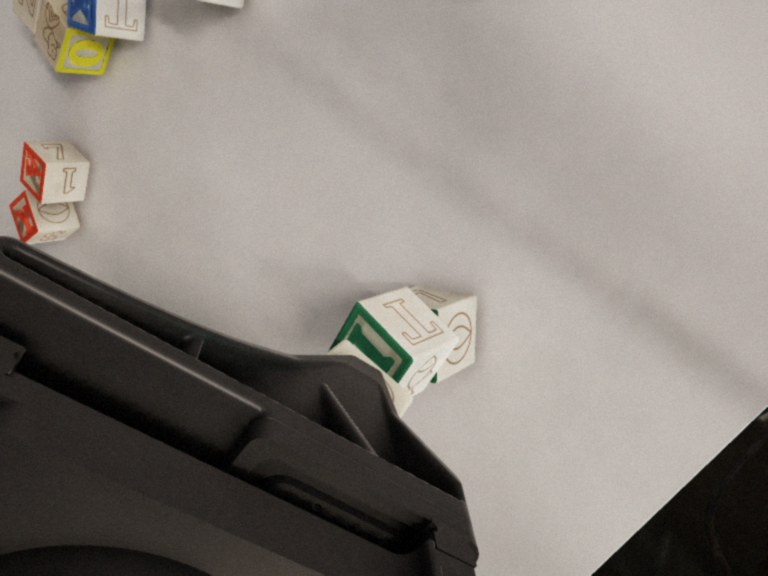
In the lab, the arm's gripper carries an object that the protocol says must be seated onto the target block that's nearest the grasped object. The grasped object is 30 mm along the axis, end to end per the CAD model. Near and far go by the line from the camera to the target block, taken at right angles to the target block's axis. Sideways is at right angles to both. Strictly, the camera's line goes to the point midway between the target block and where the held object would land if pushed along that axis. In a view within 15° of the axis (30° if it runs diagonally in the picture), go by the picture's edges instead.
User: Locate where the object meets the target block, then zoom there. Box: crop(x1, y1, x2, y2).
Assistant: crop(240, 250, 500, 510)
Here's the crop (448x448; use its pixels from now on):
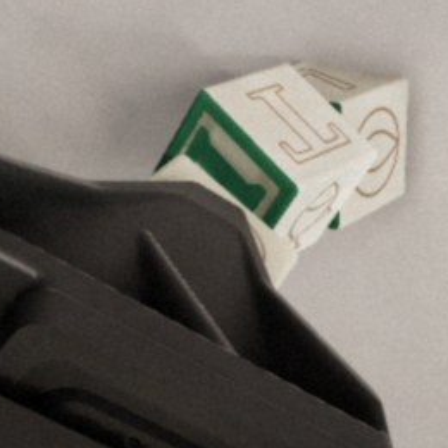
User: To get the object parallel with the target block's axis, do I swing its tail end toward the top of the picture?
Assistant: Yes
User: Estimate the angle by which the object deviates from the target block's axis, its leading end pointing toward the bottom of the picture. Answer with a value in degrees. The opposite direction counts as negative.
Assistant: -9
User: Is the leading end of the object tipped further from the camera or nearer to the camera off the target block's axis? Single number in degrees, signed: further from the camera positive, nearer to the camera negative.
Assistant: 20
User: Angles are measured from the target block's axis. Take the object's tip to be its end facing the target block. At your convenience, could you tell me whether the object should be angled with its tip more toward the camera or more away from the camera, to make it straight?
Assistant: Toward
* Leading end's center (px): [197, 255]
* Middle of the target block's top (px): [216, 189]
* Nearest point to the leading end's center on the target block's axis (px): [174, 207]
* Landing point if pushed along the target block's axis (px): [238, 234]
